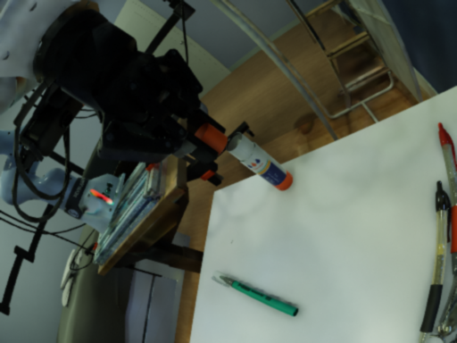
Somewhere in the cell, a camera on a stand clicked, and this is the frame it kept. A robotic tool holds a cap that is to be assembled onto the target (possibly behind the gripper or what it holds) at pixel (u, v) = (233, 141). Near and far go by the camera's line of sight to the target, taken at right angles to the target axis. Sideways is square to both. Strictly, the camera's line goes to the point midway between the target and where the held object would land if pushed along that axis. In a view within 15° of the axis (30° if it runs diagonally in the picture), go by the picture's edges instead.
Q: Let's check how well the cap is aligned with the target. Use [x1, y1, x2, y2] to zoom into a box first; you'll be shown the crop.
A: [190, 100, 290, 200]
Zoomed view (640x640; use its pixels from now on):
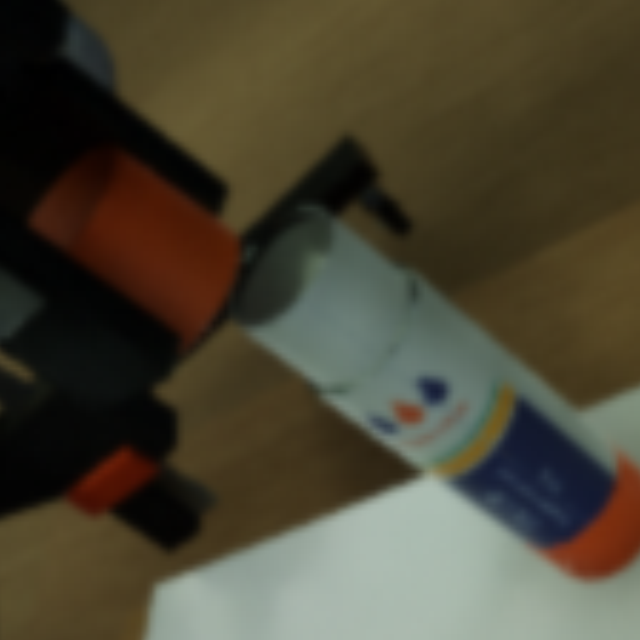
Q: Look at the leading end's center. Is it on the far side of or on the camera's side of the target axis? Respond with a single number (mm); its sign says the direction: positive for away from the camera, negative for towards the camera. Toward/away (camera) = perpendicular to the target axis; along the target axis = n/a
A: 0.5
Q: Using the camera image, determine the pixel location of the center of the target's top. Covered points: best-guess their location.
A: (279, 266)
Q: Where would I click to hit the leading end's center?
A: (183, 299)
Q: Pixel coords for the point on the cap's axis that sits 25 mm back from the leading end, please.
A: (61, 214)
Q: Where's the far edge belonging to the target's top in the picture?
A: (251, 247)
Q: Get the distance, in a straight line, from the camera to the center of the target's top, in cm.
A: 21.7 cm
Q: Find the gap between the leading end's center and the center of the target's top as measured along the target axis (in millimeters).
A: 10.3 mm
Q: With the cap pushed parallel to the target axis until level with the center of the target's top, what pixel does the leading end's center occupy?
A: (229, 331)
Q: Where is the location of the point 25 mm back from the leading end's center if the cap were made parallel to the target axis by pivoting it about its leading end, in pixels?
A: (63, 215)
